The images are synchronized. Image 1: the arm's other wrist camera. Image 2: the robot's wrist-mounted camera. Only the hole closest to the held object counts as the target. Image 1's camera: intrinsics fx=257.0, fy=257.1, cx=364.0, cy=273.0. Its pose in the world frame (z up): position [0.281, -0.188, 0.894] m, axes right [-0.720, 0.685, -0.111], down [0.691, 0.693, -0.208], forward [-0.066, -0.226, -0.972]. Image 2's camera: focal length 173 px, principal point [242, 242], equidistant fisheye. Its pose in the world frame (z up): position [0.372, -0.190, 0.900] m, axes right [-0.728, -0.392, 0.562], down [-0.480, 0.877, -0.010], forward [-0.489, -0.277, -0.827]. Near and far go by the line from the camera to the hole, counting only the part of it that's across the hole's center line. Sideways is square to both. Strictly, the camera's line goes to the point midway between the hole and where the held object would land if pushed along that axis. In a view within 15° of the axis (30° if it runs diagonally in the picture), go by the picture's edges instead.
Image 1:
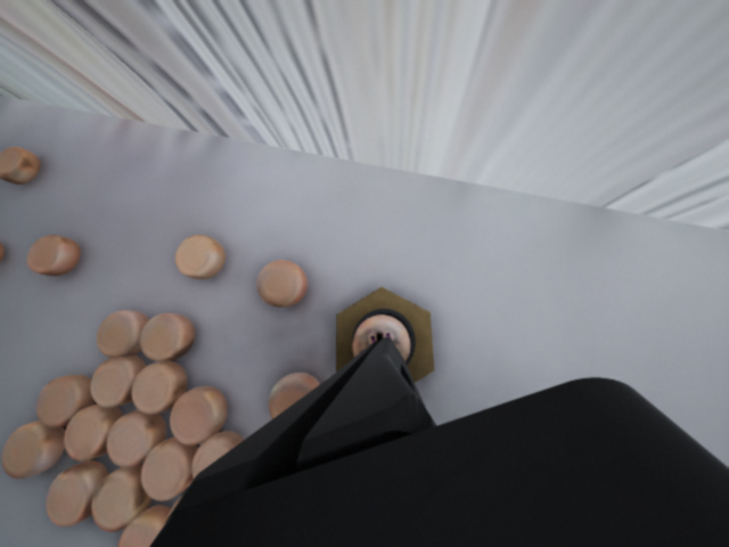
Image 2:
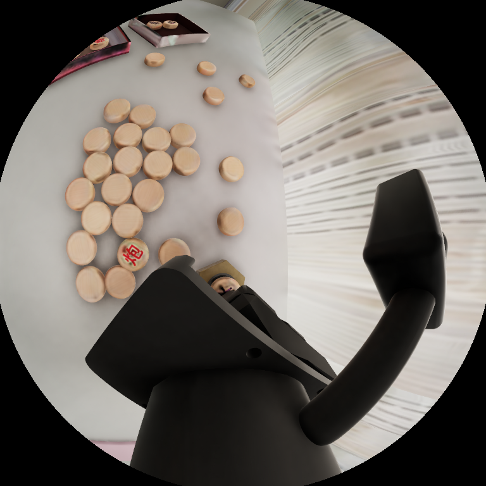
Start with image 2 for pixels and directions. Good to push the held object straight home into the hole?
Not yet. Tilt the held object's back end 7.6° up in the image and 15.6° farther from the camera, pivoting on its leading end. Then slide it straight in.
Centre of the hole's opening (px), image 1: [383, 341]
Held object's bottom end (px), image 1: [382, 341]
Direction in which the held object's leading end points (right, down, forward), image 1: [0.22, -0.07, 0.97]
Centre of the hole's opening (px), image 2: [222, 289]
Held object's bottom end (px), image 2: [224, 290]
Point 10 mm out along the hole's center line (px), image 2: [227, 292]
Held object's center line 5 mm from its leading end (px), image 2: [225, 291]
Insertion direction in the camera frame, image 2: [-0.56, 0.01, 0.83]
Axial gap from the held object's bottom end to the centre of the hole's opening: 4.0 mm
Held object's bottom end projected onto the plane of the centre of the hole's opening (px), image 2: [222, 289]
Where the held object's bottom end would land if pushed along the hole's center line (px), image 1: [383, 340]
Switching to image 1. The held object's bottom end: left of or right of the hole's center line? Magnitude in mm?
Left, 0.1 mm
